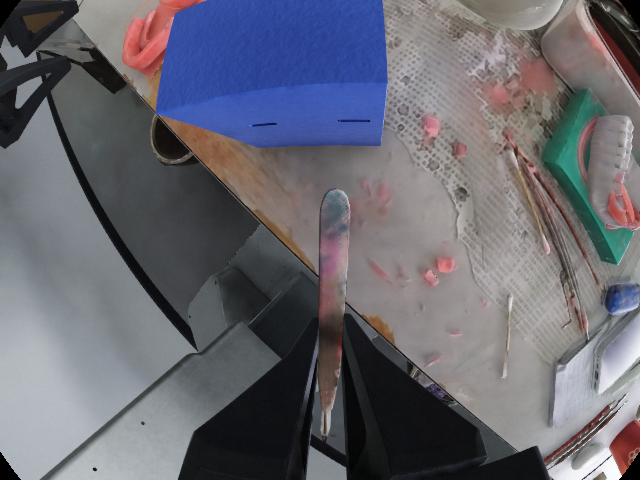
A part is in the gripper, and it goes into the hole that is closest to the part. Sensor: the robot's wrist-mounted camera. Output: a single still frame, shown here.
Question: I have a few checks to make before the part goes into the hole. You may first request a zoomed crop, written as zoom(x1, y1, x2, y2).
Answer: zoom(220, 60, 480, 320)
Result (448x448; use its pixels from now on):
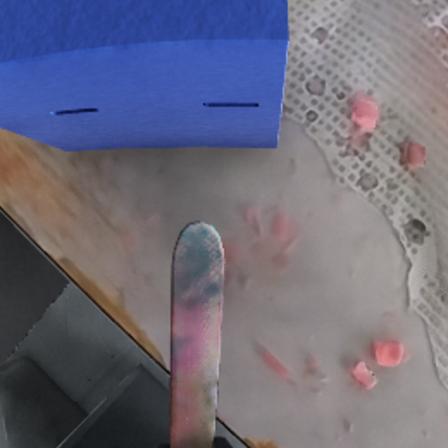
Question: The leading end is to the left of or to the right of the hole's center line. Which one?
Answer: Left
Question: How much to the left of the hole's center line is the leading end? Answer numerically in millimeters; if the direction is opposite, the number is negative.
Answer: 6.6
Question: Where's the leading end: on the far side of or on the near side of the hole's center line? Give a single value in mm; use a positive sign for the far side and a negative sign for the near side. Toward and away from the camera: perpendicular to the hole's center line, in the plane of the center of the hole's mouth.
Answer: -1.7
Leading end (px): (199, 220)
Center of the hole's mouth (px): (231, 104)
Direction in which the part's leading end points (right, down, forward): [0.03, -0.99, -0.14]
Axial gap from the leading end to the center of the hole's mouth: 27.5 mm
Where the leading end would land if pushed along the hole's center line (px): (202, 101)
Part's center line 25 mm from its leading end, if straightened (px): (195, 330)
